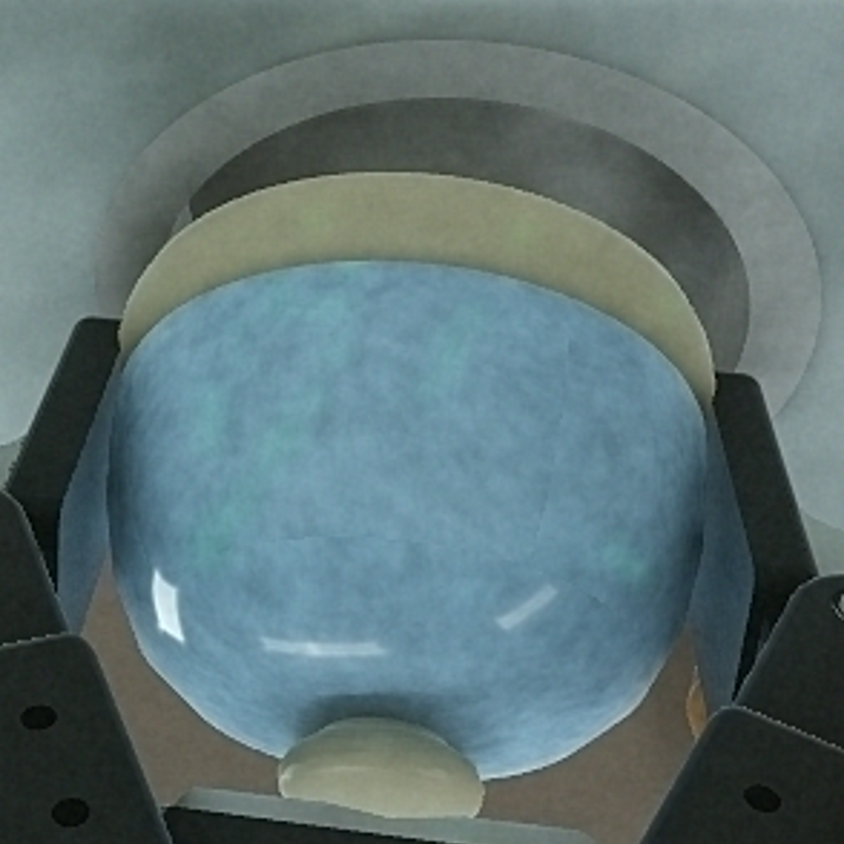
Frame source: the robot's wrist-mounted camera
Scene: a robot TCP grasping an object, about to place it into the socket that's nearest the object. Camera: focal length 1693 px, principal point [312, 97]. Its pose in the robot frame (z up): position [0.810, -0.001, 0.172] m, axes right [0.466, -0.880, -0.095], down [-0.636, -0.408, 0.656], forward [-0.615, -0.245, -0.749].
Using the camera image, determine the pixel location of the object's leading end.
[414, 341]

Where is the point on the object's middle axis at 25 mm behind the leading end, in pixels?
[398, 547]

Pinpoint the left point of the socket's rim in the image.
[159, 299]

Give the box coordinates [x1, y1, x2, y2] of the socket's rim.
[160, 97, 748, 494]

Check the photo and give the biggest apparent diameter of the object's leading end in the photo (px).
566

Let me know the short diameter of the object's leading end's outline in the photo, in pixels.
316

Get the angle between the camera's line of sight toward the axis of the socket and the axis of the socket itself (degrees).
48.4

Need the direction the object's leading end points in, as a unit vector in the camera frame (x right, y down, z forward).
[0.10, -0.74, 0.66]

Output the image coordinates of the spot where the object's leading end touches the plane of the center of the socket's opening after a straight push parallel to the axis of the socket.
[416, 315]

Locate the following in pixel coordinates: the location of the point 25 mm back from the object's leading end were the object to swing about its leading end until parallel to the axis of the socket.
[402, 531]

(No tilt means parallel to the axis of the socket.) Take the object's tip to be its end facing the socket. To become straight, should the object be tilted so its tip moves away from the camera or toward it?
It should be tilted so its tip moves away from the camera.

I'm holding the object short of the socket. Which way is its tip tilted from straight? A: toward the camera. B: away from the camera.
A

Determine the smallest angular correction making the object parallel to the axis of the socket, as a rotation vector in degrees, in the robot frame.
[-3, 7, 0]

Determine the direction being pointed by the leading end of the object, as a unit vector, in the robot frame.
[0.11, 0.05, -0.99]

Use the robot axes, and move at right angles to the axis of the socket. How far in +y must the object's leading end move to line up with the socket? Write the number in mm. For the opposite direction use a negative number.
-3

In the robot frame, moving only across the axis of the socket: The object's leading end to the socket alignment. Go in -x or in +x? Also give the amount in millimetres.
2 mm +x
